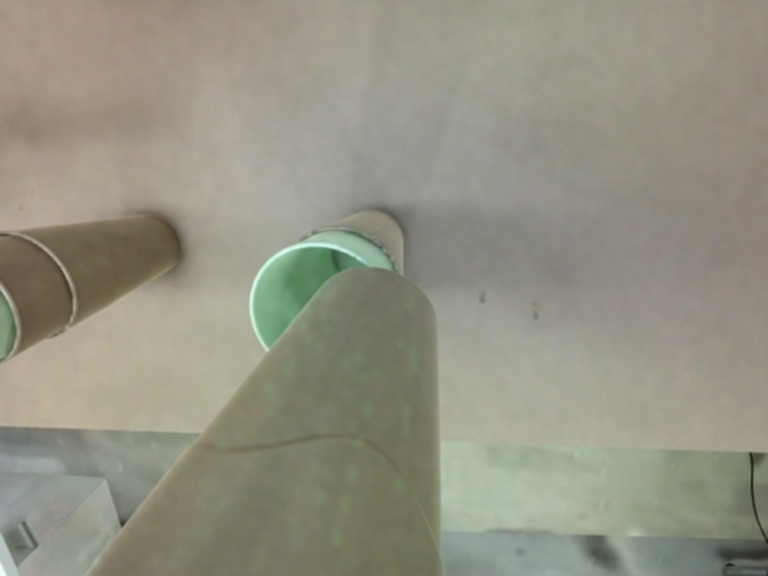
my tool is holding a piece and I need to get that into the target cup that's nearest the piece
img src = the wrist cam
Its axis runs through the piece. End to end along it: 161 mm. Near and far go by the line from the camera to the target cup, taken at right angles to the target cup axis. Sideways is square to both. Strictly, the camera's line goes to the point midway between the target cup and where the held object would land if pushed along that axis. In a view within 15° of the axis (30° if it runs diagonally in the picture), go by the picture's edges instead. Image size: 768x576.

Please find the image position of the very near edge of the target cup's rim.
[350, 255]
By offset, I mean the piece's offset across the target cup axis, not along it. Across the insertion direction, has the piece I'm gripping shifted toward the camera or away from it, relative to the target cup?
It has shifted toward the camera.
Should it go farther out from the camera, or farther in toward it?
Farther out from the camera, 23.8 mm.
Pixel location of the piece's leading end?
[374, 322]
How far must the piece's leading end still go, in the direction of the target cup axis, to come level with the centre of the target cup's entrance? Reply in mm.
23.9 mm
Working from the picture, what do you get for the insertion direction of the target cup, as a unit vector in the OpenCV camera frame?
[0.12, -0.32, 0.94]
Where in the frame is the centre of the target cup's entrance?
[320, 316]
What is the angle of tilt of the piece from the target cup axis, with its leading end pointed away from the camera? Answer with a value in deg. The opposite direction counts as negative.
-10.9
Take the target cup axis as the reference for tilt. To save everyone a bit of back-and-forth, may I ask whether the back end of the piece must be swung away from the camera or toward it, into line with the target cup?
Toward
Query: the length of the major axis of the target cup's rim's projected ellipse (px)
142 px
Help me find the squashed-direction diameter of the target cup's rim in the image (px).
126 px
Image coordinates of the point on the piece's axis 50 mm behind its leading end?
[351, 388]
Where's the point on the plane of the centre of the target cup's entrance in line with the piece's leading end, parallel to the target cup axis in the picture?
[380, 305]
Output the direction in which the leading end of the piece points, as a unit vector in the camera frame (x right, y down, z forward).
[0.17, -0.48, 0.86]
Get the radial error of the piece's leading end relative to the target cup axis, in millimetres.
36.8 mm
